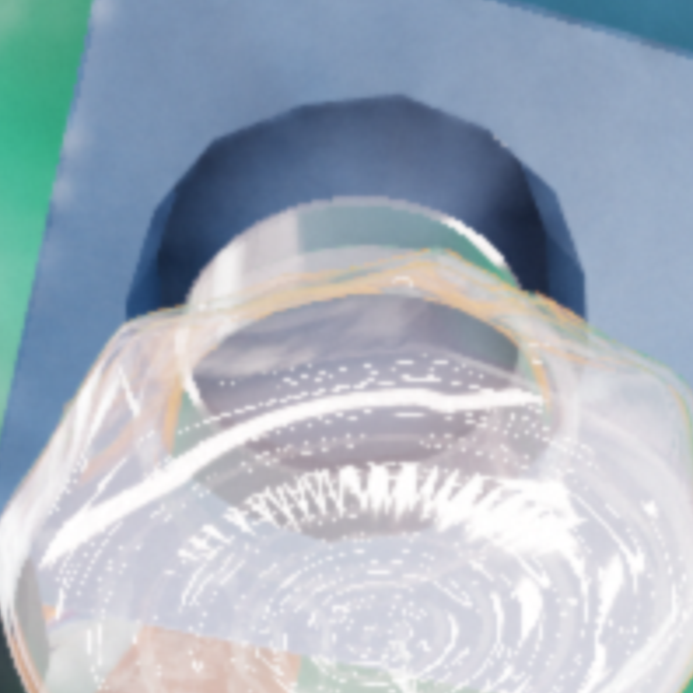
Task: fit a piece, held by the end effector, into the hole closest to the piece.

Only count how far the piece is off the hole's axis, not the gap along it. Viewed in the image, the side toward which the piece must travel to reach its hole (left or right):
Right
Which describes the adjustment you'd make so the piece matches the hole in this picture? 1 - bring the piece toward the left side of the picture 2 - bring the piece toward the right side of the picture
2
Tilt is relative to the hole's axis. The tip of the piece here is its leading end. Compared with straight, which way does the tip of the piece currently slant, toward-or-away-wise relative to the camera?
Toward the camera
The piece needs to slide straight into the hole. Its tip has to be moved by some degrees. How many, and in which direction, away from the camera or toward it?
18.1 degrees, away from the camera.
